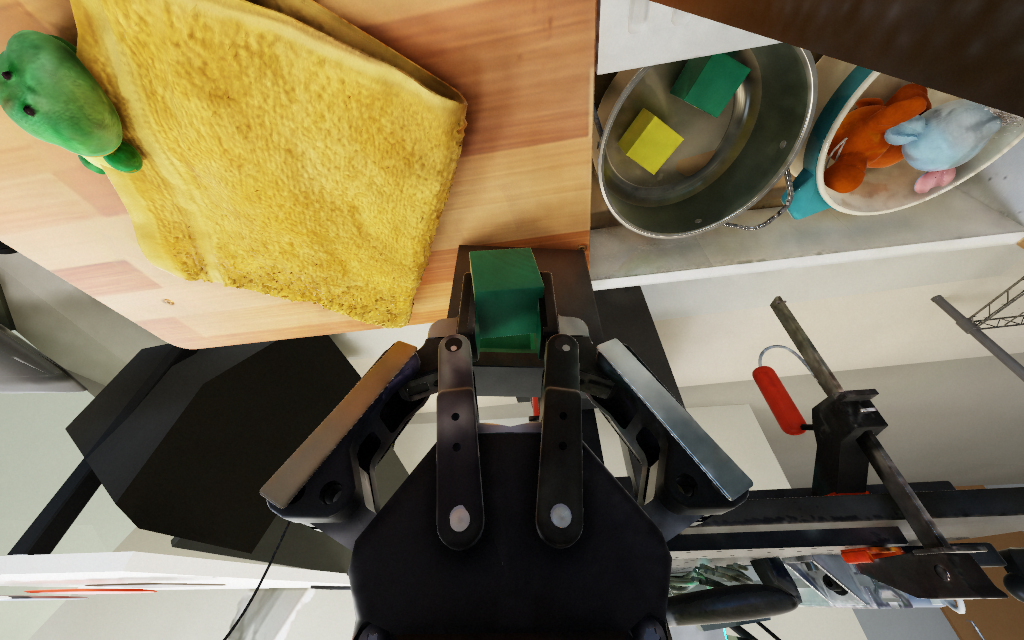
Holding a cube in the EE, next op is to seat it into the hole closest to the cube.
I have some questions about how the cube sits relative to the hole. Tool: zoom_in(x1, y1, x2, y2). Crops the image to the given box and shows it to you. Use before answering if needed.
zoom_in(420, 230, 610, 420)
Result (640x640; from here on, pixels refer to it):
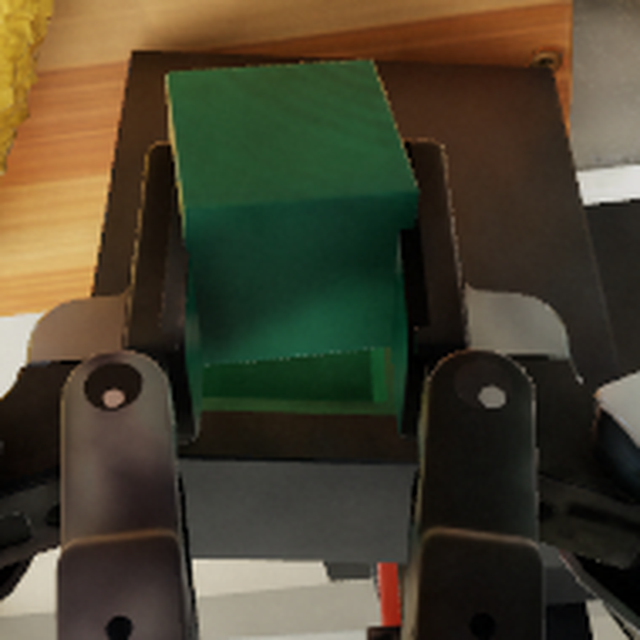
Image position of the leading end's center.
(282, 285)
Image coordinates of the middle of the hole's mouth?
(288, 322)
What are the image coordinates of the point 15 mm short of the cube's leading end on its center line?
(284, 209)
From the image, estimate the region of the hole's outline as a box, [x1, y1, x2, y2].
[188, 250, 386, 402]
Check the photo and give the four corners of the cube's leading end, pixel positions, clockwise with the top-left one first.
(176, 227), (359, 212), (399, 348), (192, 369)
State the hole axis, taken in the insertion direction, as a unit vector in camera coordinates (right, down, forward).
[-0.05, 0.64, 0.77]
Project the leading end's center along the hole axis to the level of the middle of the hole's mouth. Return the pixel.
(278, 364)
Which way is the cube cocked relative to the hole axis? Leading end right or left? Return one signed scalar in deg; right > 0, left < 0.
1
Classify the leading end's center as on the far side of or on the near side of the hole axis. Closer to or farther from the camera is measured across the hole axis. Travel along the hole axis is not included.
Near side
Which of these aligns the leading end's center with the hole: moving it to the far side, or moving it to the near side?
Far side
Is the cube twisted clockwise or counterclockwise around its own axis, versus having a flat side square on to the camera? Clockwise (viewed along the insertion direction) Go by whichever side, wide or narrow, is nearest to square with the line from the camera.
Counterclockwise
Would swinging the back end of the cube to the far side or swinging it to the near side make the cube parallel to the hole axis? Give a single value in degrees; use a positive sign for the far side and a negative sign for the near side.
-4
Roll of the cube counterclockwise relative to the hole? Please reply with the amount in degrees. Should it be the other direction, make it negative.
9
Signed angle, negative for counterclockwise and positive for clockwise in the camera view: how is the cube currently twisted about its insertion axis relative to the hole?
-9°
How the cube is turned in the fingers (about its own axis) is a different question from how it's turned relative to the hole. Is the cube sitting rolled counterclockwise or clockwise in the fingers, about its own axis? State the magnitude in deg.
Counterclockwise, 8 degrees
